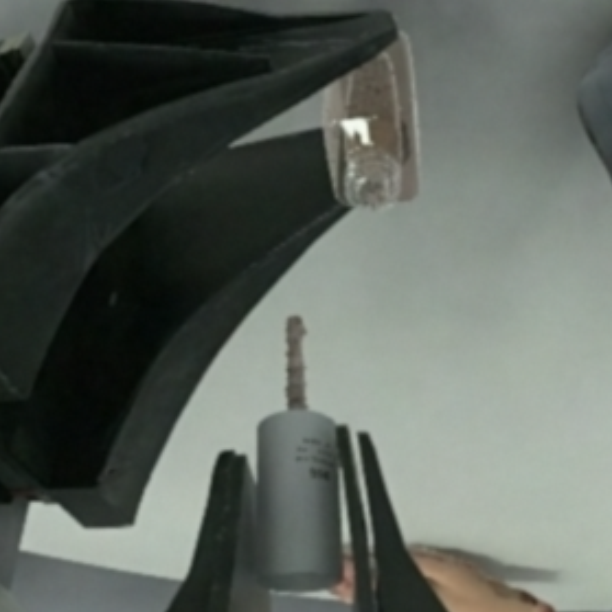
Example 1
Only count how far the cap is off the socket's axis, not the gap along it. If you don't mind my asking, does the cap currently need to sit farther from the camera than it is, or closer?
closer

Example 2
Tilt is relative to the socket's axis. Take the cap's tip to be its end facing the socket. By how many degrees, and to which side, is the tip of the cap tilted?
5.4° to the left

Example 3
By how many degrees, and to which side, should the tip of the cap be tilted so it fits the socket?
5.4° to the right

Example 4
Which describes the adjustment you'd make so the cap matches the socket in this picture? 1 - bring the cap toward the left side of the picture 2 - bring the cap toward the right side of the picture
2
